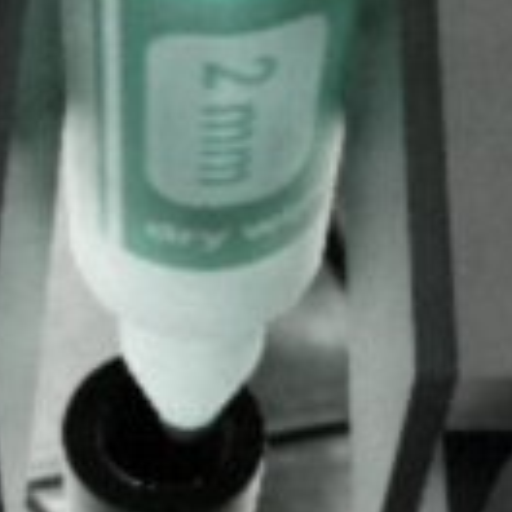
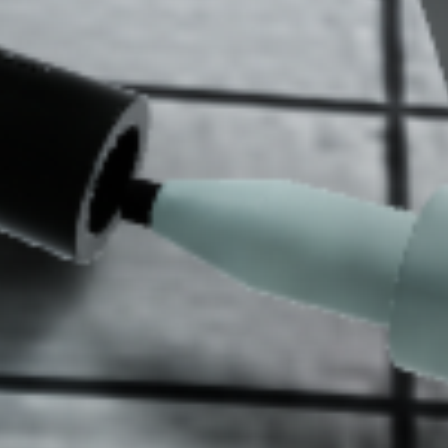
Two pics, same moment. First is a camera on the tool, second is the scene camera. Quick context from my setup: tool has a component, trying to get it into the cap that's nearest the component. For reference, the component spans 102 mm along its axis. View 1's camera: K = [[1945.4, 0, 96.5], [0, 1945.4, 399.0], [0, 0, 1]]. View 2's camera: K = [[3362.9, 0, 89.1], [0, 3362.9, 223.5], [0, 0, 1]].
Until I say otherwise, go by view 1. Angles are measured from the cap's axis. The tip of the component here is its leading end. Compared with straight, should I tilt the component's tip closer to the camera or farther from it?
Closer to the camera.

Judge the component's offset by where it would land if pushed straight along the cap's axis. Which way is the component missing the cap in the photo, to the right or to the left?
It's missing it to the right.
